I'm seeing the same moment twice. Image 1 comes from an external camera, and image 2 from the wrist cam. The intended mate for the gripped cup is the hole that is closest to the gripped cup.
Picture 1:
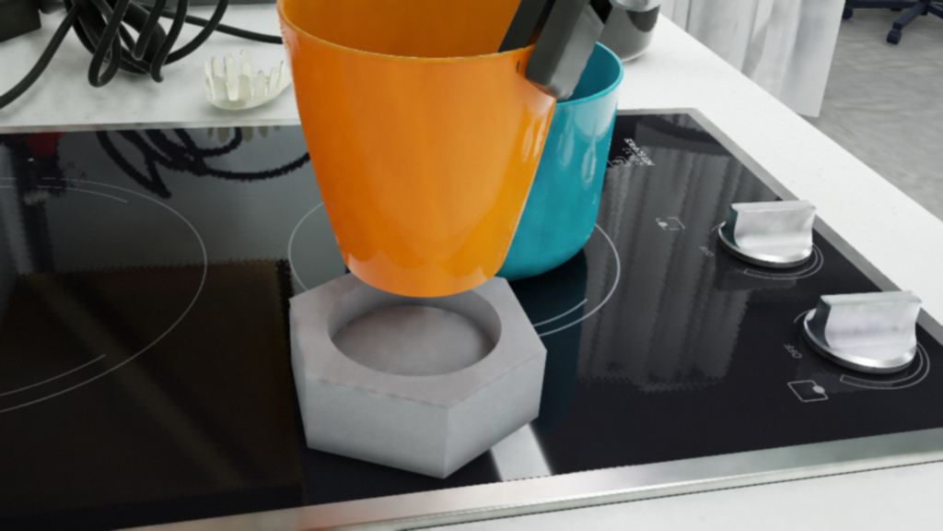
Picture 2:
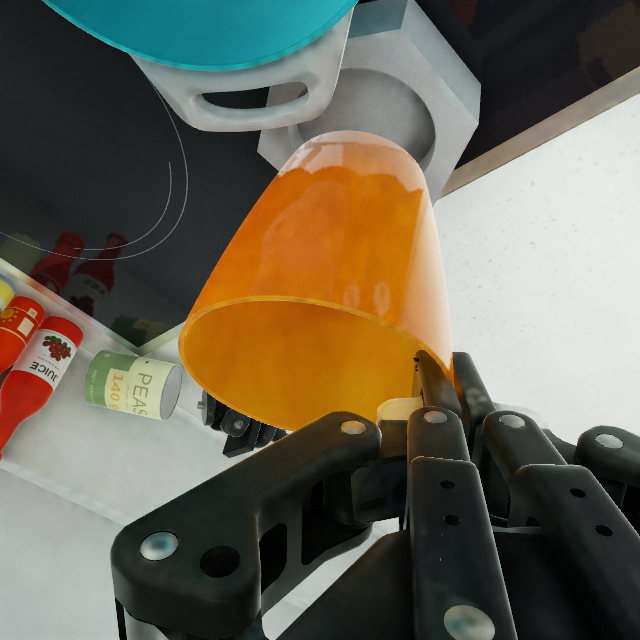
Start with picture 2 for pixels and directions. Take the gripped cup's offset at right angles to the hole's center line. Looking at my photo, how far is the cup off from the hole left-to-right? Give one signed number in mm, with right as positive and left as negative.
+2.8 mm
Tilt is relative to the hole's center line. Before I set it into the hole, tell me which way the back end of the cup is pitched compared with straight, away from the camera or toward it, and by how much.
Away from the camera by 4°
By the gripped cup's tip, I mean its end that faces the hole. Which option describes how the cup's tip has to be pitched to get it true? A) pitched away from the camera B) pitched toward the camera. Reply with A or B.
A
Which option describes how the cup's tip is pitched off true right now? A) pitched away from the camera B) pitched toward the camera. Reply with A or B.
B
